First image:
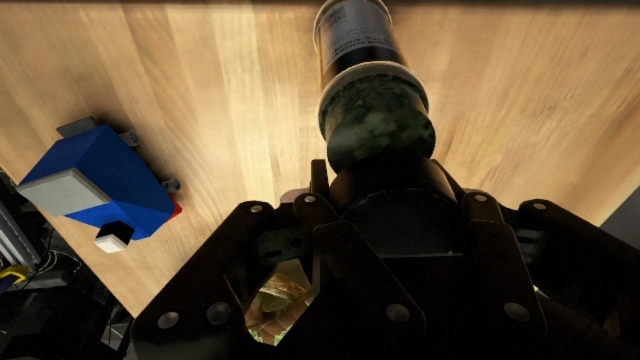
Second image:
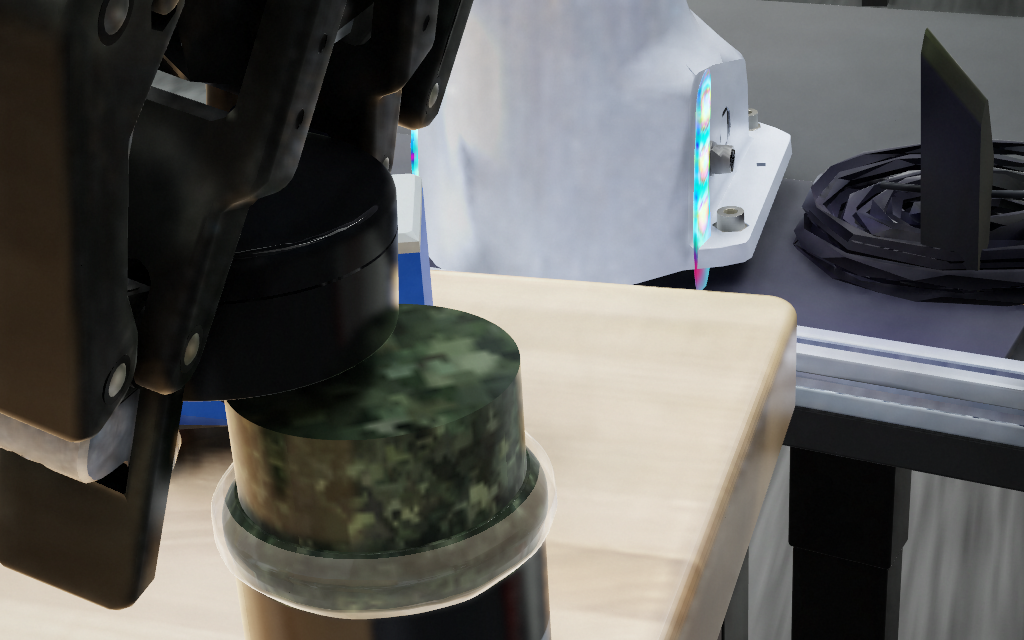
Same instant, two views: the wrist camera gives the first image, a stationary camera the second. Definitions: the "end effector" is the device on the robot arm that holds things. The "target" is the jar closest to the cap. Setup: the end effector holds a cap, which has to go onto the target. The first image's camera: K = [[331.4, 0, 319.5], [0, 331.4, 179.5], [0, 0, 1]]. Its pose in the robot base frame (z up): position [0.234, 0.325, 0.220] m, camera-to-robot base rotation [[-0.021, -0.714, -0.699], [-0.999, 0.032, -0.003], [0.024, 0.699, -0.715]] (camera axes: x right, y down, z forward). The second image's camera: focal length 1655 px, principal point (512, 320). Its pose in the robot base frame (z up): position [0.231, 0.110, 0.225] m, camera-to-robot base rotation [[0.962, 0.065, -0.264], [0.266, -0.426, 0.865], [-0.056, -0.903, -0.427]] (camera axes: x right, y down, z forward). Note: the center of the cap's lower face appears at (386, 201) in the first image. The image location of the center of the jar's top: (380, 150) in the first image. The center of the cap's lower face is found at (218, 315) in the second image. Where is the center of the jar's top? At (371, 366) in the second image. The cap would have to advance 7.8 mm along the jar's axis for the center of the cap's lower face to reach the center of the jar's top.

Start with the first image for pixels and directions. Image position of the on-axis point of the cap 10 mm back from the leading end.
(390, 218)

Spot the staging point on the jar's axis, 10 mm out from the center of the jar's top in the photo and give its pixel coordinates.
(384, 167)

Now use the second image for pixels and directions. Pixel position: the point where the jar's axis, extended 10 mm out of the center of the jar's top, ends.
(365, 301)

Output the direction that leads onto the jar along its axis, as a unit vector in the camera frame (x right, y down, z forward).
[0.06, 0.90, 0.43]

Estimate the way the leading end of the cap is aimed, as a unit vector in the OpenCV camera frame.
[-0.02, 0.90, 0.44]

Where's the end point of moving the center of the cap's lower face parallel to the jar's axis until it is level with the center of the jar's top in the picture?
(225, 366)

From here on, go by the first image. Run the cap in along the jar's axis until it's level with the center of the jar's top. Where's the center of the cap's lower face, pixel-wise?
(383, 187)

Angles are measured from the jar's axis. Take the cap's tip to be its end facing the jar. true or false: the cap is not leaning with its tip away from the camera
false

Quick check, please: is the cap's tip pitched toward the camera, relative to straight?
No

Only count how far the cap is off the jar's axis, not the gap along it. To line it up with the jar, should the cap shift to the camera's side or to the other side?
the camera's side

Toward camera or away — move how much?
20.7 mm toward the camera.

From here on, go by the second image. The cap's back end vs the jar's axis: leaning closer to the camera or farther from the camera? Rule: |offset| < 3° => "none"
none
